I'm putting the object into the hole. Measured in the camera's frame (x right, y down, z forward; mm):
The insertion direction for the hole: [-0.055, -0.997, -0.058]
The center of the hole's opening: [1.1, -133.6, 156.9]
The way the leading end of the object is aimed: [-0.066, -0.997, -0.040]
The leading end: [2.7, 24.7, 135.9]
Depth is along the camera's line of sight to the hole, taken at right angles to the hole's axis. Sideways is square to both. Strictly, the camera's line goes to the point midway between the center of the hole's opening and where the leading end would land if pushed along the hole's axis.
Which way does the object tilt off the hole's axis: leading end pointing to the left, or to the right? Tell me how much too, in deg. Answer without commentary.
Left, 1 degree
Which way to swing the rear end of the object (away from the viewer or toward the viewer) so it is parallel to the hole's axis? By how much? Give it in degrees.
Away, 1 degree
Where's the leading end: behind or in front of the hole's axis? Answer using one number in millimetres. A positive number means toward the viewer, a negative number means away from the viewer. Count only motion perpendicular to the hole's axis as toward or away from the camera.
+30.3
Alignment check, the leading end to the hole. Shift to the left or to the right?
Right
